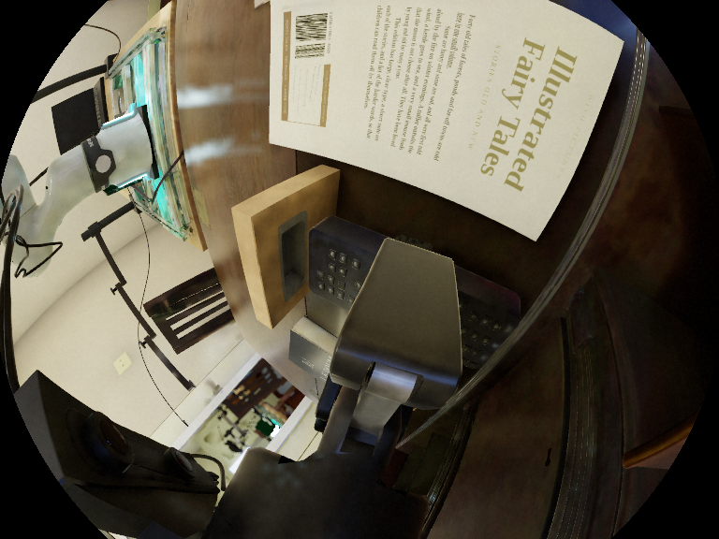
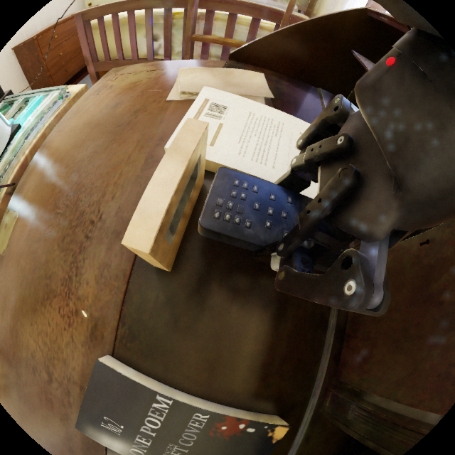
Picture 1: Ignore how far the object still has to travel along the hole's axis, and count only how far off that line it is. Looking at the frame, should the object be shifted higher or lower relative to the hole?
Lower
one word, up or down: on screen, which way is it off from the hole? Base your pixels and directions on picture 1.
up
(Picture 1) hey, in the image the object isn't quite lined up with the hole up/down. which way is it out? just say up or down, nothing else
up
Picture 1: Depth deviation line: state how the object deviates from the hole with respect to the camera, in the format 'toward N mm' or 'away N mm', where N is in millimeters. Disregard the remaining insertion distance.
toward 2.4 mm
